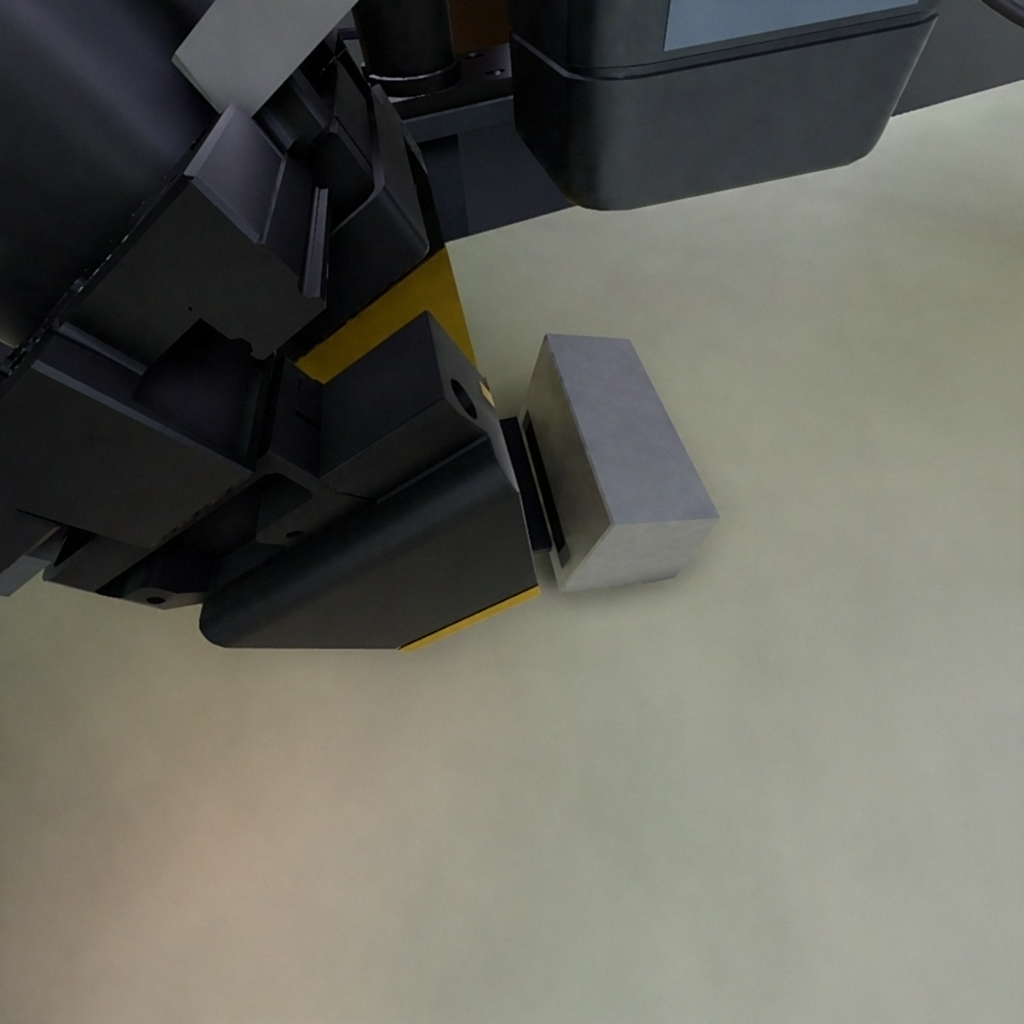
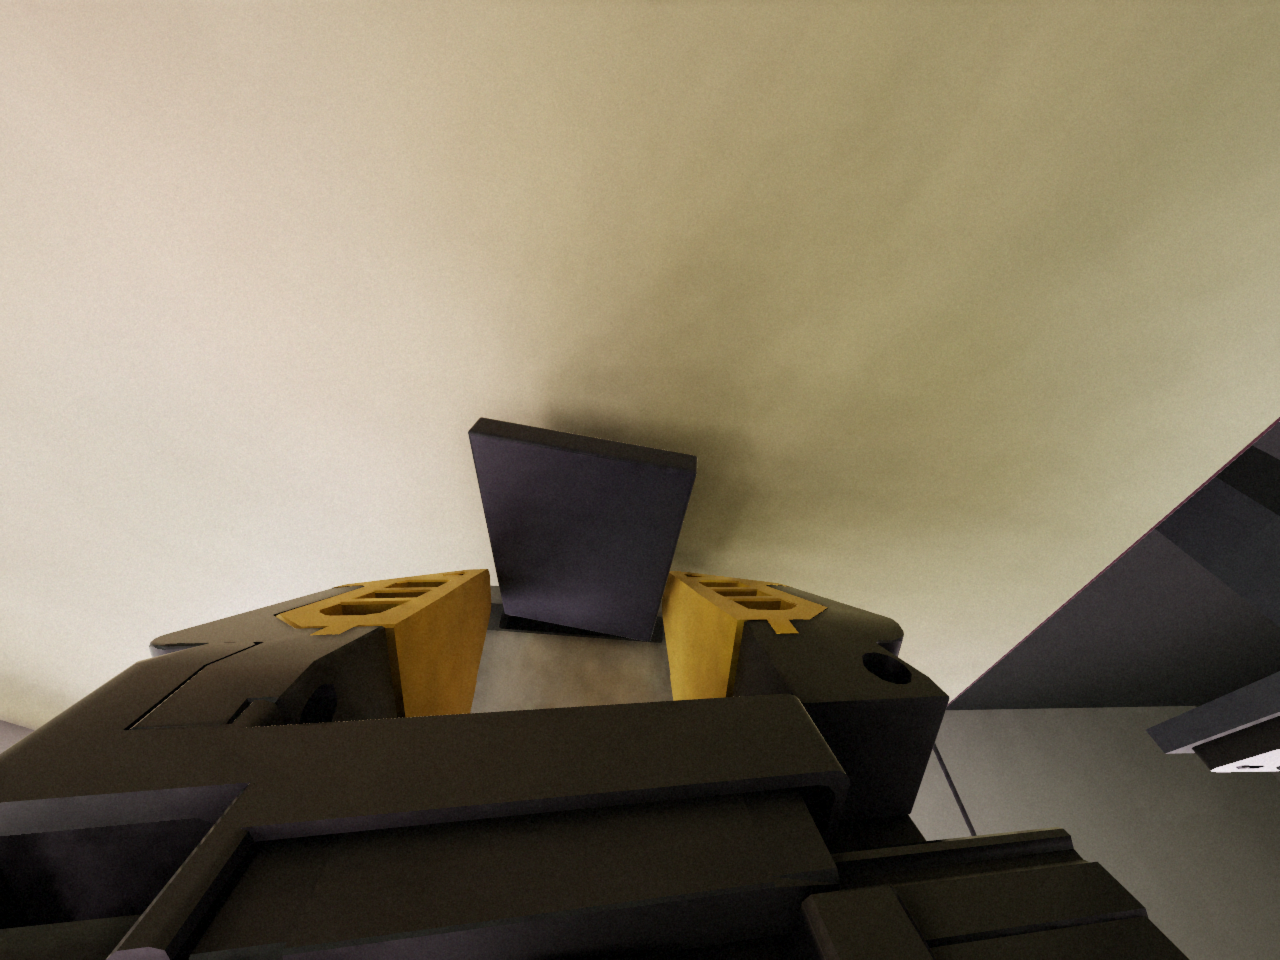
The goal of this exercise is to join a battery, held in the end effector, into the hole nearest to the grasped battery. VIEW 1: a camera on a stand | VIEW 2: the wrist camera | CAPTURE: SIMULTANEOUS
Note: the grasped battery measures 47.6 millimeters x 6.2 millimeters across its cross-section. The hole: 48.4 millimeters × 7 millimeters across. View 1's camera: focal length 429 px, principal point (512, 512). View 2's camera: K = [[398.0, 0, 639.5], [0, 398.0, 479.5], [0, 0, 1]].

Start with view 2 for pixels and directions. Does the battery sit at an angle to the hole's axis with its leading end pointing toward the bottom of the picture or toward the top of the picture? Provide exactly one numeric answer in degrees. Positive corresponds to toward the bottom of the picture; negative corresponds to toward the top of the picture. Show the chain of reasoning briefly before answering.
Leading end at (579, 620)
50 mm back along its center line: (582, 513)
If it were straight, that would be at (580, 563)
The difference has a component of 53.6 px toward the top of the picture
At about 3.98 px/mm, that's 53.6 / 3.98 = 13.5 mm
Its back end leans asin(13.5 / 50) = 16° that way, so its leading end points toward the bottom of the picture
So: 16
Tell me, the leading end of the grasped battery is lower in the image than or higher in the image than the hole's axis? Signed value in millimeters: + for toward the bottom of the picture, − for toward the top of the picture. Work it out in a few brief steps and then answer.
Leading end at (579, 620), hole at (575, 623)
Gap along the axis ≈ 2.9 mm
Pushed straight in, it lands at (579, 622)
Its miss has a component of 0.9 px toward the top of the picture
Scale that way ≈ 3.14 px/mm
Offset = 0.9 / 3.14 = 0.3 mm
So: -0.3
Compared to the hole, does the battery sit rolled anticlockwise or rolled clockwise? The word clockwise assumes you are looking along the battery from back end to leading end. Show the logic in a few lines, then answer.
Across its leading end, its midline runs from (507, 606) to (651, 633)
Matched to the hole, that would run from (504, 614) to (651, 625)
So it's rolled about 7° clockwise
So: clockwise
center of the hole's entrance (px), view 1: (543, 482)
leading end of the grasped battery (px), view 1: (533, 480)
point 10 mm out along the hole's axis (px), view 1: (513, 483)
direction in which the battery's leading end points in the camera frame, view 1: [0.98, -0.21, 0.06]
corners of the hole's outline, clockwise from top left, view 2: (503, 606), (648, 618), (648, 639), (498, 628)
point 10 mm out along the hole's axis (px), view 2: (575, 615)
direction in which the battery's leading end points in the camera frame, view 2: [-0.12, 0.75, 0.66]
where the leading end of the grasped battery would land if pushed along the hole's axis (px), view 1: (542, 480)
